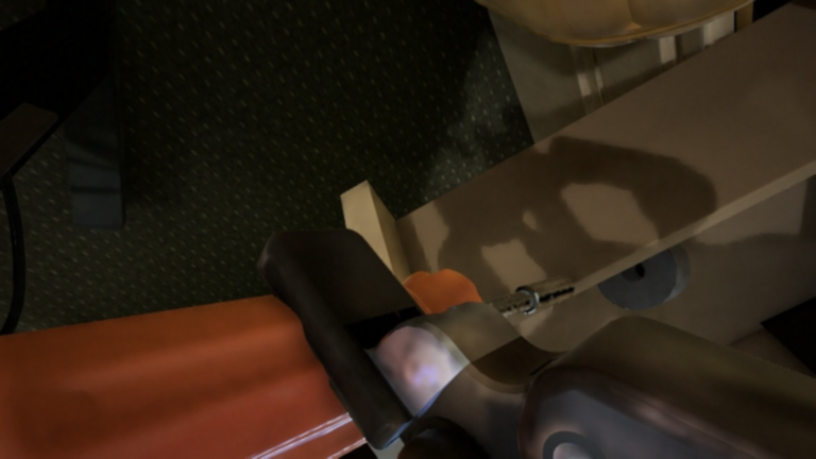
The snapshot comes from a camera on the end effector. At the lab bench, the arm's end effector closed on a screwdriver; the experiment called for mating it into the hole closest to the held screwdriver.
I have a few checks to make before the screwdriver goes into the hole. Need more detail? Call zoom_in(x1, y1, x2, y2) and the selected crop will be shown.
zoom_in(520, 190, 670, 340)
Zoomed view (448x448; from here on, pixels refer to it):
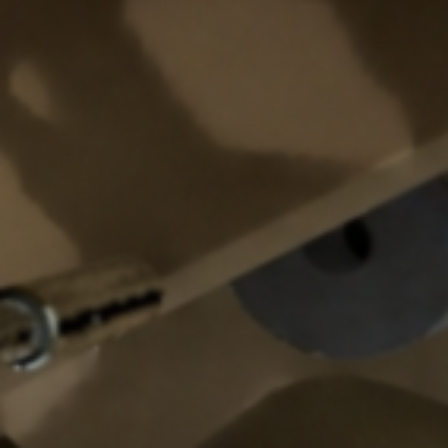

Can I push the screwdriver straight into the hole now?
No. Shift the screwdriver 1.4 mm to the left. Then guide it straight in.
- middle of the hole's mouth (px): (335, 242)
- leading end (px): (157, 280)
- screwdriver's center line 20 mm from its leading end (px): (102, 298)
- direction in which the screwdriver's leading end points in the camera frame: [0.63, -0.02, 0.77]
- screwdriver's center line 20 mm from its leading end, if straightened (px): (98, 292)
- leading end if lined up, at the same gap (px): (146, 283)
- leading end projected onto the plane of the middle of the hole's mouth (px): (343, 240)
